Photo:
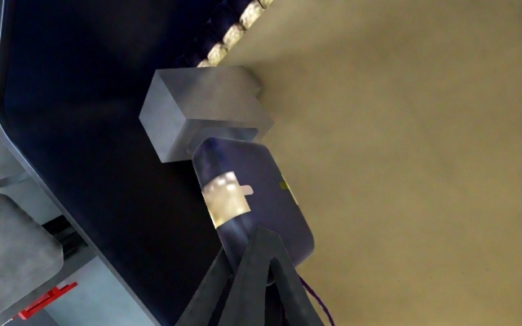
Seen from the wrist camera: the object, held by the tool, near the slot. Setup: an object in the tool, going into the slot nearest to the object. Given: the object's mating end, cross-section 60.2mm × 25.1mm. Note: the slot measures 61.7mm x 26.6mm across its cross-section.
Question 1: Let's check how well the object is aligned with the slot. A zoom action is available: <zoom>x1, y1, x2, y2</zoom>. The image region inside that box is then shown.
<zoom>120, 100, 330, 310</zoom>
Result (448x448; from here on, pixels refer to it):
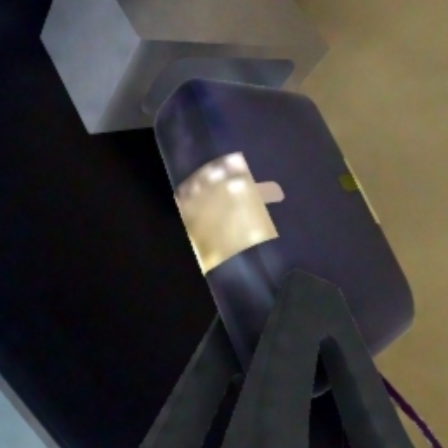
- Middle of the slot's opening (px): [226, 85]
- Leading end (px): [234, 96]
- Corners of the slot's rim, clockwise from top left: [168, 56], [302, 59], [266, 104], [133, 116]
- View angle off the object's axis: 62 deg
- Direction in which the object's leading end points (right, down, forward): [-0.41, -0.84, 0.35]
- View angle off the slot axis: 61 deg
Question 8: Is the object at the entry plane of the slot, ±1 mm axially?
No
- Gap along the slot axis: 10 mm
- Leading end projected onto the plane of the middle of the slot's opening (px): [220, 74]
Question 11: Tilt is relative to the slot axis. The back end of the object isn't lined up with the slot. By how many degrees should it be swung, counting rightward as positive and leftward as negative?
+8°
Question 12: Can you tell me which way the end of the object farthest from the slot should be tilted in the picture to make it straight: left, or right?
Right
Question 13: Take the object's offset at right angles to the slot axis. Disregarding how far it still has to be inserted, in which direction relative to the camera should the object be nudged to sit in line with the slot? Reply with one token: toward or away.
away
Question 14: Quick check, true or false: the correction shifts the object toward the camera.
False
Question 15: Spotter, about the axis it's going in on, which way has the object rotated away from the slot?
Clockwise
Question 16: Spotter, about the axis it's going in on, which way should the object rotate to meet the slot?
Counterclockwise
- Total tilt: 8 deg
